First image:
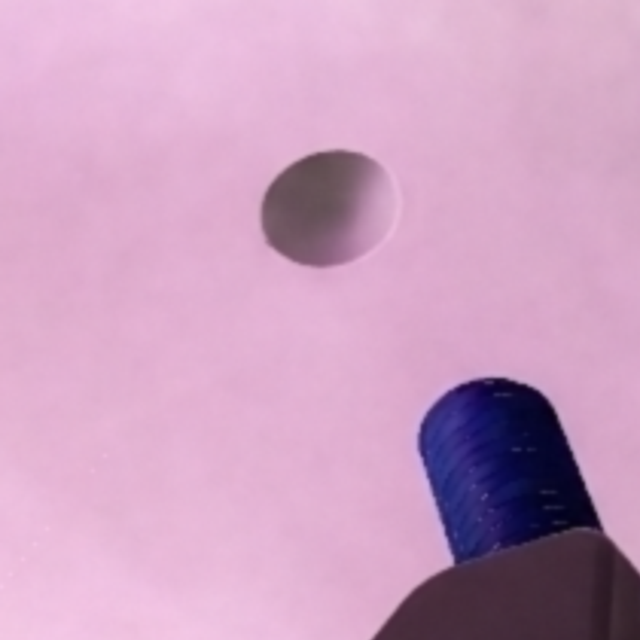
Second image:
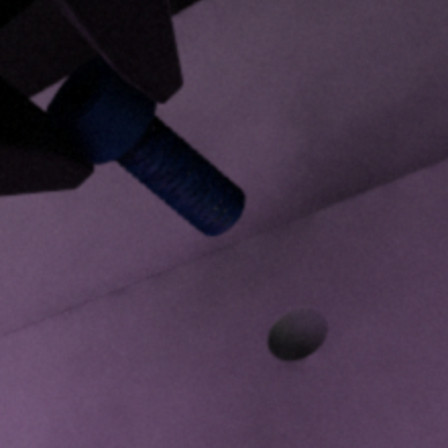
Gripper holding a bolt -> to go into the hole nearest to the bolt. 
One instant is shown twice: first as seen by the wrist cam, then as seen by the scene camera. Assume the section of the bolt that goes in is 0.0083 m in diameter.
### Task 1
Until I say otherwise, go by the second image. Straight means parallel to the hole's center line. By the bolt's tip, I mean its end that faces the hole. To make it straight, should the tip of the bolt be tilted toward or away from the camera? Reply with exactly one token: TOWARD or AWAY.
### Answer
AWAY

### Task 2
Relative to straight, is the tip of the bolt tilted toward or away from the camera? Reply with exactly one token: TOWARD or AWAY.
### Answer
TOWARD

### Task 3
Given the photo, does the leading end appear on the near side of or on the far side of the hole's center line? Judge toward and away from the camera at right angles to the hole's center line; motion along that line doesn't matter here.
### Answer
far side

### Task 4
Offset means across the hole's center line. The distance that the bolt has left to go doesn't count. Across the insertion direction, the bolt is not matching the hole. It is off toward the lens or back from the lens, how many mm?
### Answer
Back from the lens, 3.3 mm.

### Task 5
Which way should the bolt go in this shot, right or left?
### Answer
It should go left.

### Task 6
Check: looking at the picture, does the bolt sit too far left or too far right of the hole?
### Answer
Too far right

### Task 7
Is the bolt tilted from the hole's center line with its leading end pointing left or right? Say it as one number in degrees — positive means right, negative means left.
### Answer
7

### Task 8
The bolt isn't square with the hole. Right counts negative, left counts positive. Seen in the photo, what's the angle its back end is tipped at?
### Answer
7°
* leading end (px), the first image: (487, 431)
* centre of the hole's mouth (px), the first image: (331, 211)
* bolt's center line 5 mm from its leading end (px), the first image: (505, 482)
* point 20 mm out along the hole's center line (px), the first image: (399, 410)
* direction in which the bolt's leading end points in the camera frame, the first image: [-0.23, -0.61, 0.76]
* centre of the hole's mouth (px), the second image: (296, 332)
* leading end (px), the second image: (221, 211)
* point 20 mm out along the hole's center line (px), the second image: (218, 247)
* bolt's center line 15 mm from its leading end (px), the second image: (147, 150)
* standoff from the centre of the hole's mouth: 21.8 mm
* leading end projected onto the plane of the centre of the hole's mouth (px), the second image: (305, 304)
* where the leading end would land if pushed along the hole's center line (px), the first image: (403, 214)

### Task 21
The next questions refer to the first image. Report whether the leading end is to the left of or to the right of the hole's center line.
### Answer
right

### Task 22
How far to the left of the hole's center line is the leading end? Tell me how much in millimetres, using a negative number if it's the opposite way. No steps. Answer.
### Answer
-4.4
